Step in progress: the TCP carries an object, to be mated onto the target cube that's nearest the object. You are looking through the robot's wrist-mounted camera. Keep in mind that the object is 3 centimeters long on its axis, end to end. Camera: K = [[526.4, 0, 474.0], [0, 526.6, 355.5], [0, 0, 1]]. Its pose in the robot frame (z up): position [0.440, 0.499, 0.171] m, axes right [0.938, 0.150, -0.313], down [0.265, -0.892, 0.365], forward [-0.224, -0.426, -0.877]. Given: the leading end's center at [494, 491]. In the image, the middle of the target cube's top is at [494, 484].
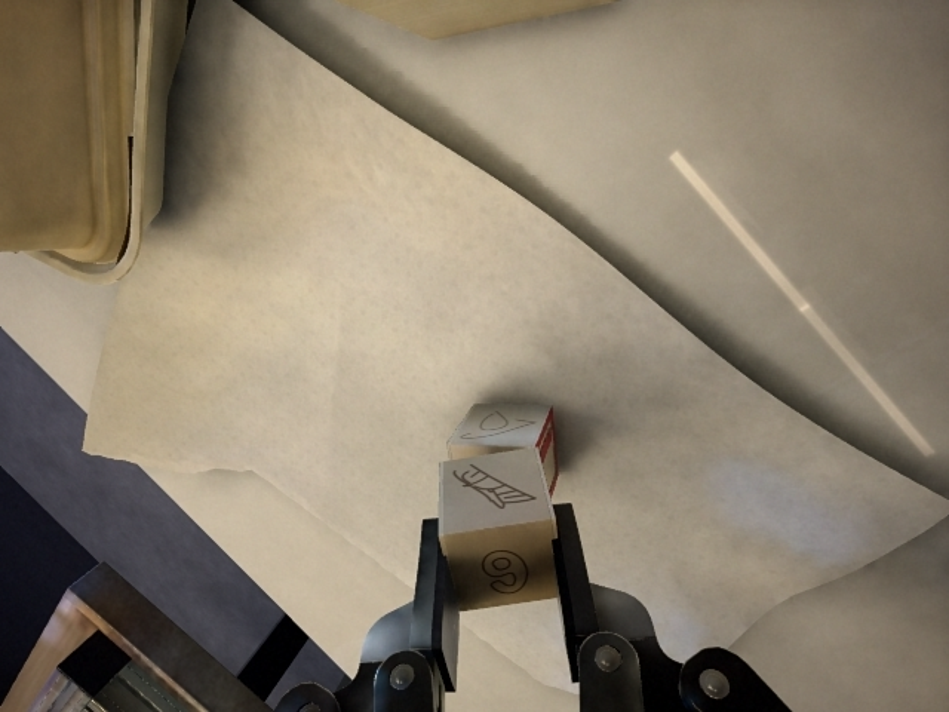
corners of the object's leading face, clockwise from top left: [439, 460], [537, 445], [546, 519], [455, 532]
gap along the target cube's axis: 0.78 cm
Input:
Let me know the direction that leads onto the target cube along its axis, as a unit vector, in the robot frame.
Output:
[0.00, 0.00, -1.00]
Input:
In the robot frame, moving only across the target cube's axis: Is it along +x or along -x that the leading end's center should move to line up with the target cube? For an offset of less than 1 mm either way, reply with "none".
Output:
-x
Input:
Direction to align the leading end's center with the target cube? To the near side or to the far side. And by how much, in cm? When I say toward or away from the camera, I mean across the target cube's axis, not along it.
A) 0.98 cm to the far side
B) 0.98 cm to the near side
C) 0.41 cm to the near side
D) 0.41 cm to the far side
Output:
D
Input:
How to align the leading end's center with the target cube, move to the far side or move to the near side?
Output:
far side
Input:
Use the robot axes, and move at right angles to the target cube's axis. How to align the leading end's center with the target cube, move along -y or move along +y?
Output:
-y
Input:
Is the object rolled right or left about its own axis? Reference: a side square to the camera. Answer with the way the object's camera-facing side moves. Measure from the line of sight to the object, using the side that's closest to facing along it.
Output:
left
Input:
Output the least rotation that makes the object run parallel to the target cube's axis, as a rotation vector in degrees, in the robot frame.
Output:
[-1, -21, 0]
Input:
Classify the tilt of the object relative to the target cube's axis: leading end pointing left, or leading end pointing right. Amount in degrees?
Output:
21° left
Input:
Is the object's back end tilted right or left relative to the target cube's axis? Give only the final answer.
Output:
right
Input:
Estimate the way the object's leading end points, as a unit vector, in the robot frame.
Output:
[-0.36, 0.02, -0.93]
